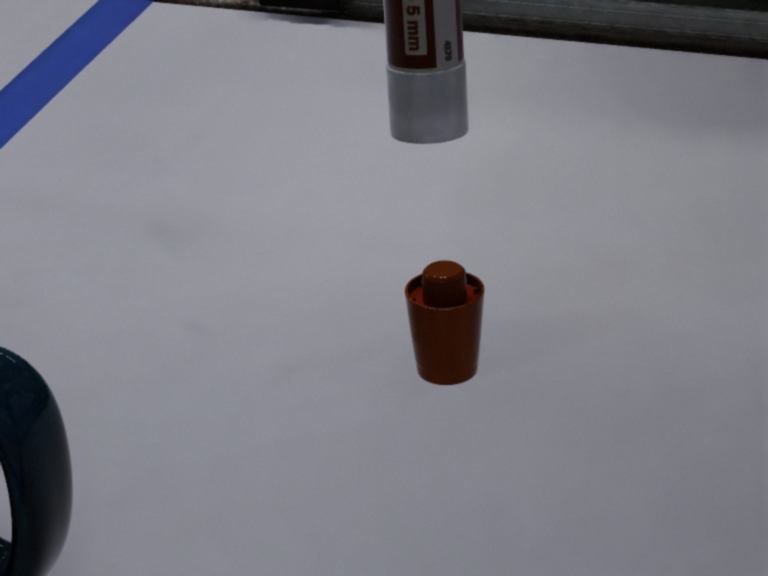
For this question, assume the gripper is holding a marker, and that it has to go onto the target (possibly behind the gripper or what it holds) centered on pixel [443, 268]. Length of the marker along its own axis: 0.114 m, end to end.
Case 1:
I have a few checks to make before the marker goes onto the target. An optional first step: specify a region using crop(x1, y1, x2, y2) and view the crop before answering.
crop(190, 0, 630, 440)
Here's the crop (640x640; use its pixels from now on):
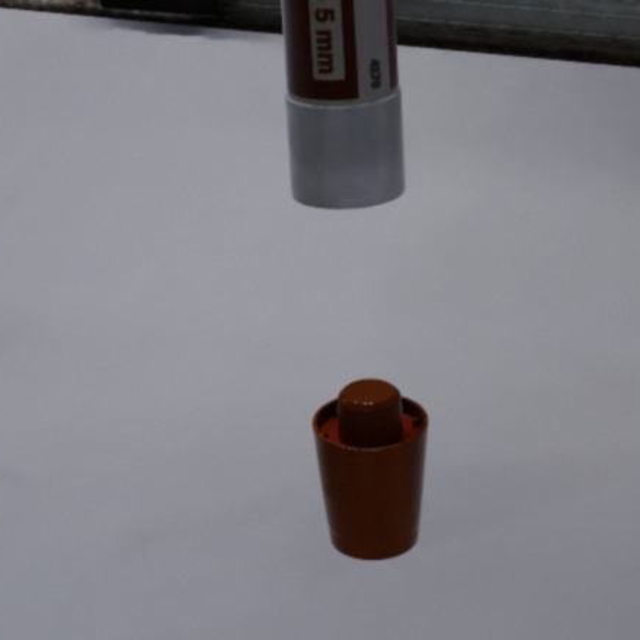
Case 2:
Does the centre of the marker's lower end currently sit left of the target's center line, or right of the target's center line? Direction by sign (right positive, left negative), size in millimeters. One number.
-2.1
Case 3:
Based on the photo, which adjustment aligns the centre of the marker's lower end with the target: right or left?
right
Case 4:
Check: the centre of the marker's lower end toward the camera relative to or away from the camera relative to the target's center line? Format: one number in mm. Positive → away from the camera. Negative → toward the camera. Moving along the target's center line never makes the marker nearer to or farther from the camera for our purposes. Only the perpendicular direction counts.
-0.4
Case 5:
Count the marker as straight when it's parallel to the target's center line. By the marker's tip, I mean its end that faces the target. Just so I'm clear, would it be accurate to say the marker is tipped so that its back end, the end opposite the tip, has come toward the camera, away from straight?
No
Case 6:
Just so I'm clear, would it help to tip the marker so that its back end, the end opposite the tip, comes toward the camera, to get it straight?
Yes
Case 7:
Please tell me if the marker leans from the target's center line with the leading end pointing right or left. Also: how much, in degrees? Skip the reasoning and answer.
right, 1°
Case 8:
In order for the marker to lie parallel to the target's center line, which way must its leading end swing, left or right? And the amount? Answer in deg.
left, 1°
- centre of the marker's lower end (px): x=348, y=192
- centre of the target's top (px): x=369, y=391
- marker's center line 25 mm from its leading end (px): x=339, y=37
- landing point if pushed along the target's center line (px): x=356, y=392
